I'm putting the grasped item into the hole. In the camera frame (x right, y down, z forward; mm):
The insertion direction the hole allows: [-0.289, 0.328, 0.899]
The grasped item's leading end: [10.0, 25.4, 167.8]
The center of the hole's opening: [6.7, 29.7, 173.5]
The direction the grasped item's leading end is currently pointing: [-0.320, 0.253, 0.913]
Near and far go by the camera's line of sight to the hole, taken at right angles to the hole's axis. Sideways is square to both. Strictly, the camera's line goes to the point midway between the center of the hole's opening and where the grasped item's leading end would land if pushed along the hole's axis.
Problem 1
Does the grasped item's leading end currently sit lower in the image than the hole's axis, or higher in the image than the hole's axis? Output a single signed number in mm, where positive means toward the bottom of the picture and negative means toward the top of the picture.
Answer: -1
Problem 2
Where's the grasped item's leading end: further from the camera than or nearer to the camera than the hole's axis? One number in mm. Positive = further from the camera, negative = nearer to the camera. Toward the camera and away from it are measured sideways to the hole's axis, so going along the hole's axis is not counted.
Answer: 2
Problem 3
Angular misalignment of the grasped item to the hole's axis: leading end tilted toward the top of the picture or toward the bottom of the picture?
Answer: up
